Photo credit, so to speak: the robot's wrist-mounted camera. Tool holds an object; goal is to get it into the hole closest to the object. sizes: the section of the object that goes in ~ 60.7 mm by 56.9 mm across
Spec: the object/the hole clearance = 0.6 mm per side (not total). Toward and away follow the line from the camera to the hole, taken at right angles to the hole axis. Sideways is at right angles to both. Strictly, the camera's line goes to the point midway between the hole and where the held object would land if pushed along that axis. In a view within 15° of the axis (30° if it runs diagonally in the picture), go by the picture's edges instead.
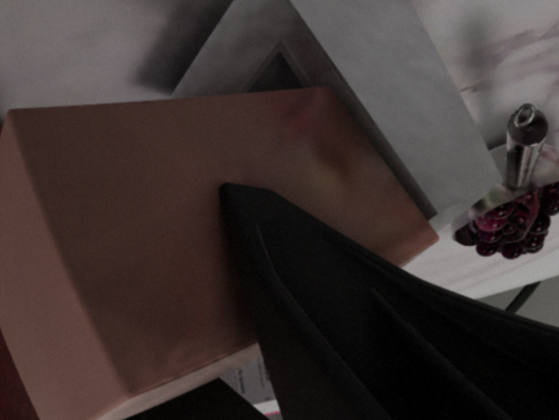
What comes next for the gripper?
Move the object 17 mm toward the top of the picture and 20 mm to the far side. Then push it straight in.

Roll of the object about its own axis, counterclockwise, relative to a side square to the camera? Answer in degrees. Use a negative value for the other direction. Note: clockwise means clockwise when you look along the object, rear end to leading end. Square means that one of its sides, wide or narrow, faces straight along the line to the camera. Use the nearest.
17.1
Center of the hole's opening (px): (272,173)
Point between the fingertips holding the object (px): (196,276)
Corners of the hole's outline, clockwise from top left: (279,50), (373,195), (266,283), (198,155)
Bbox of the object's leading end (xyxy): [235, 84, 442, 325]
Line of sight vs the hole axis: 46.9°
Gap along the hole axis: 1 mm
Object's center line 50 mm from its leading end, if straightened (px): (196,251)
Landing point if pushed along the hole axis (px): (326,213)
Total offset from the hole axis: 26 mm
